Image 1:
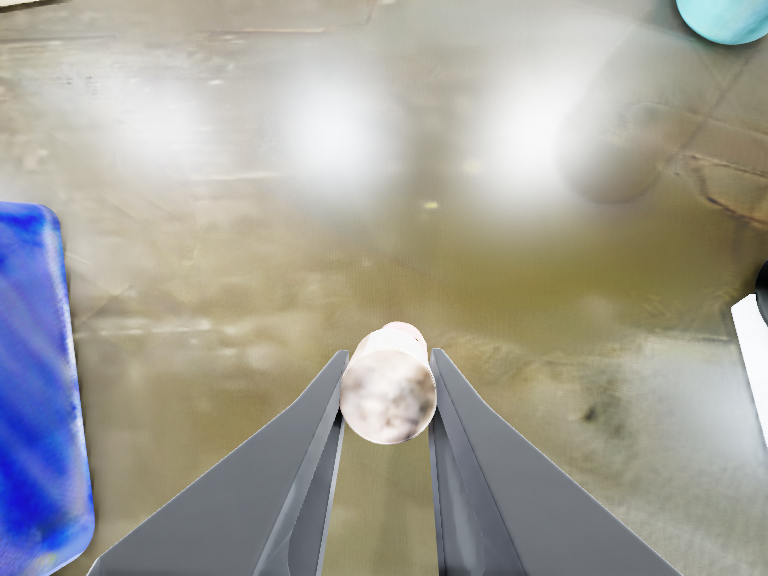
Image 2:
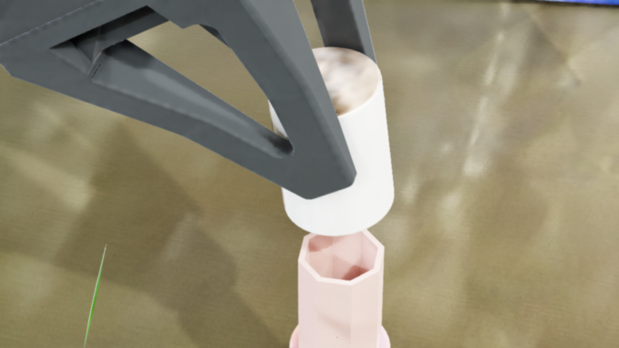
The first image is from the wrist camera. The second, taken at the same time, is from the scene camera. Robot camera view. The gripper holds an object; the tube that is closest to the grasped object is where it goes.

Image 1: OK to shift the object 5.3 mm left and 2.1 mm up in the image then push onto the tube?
No. That move goes the wrong way. Swing the object's rear end 7 deg up in the image, pivoting on its leading end. Shift the object 5.3 mm right and 2.1 mm up in the image. Then push it straight on.
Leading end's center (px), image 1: (389, 364)
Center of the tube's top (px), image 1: (402, 354)
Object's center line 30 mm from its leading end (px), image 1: (388, 390)
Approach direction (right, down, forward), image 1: [0.01, 0.09, 1.00]
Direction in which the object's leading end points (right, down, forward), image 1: [0.03, -0.03, 1.00]
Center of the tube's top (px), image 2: (341, 253)
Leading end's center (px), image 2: (339, 199)
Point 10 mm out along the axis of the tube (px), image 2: (341, 224)
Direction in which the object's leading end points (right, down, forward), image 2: [0.11, 0.75, 0.66]
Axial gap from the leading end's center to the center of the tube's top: 12.5 mm
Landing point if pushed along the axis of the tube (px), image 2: (338, 236)
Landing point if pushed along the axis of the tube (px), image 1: (389, 360)

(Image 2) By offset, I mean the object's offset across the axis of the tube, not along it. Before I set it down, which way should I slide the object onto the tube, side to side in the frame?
Right

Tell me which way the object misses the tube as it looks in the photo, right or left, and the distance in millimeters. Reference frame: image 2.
Left, 0.7 millimeters
